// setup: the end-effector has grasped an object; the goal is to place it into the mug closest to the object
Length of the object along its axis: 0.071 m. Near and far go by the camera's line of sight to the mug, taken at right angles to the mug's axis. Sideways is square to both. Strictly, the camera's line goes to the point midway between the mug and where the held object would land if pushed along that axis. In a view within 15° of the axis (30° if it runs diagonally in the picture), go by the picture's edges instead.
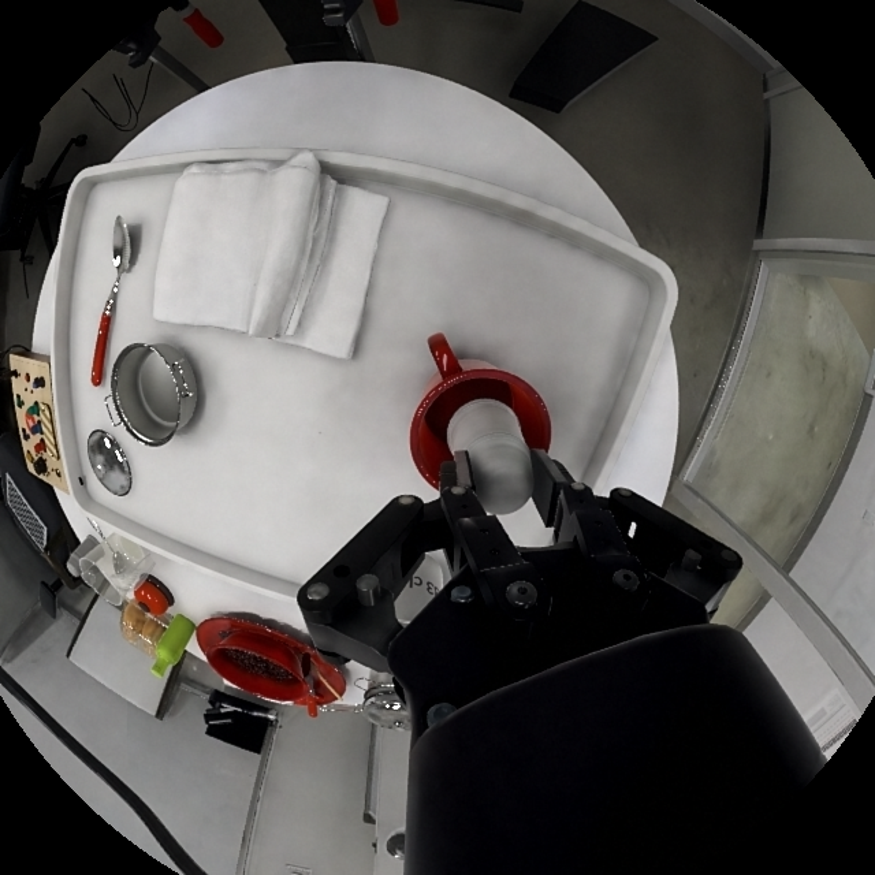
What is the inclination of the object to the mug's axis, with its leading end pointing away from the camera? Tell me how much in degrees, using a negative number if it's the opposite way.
+1
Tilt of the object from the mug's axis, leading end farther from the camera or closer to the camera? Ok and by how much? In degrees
1° farther
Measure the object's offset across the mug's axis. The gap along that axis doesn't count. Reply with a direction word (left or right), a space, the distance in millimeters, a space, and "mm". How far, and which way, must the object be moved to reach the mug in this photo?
left 2.0 mm
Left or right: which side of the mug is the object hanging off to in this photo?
right
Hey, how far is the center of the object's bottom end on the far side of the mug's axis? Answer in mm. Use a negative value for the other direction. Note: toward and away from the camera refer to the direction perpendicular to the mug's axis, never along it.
-5.4
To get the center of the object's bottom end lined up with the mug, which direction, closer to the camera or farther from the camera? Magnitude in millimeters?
5.4 mm farther
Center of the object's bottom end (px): [483, 434]
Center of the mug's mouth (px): [483, 441]
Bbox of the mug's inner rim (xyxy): [417, 377, 545, 496]
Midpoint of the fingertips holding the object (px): [496, 468]
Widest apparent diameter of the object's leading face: 74 px
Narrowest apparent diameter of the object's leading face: 68 px
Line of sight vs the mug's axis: 24°
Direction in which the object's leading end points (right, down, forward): [-0.02, -0.36, 0.93]
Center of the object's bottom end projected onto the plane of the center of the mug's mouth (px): [483, 432]
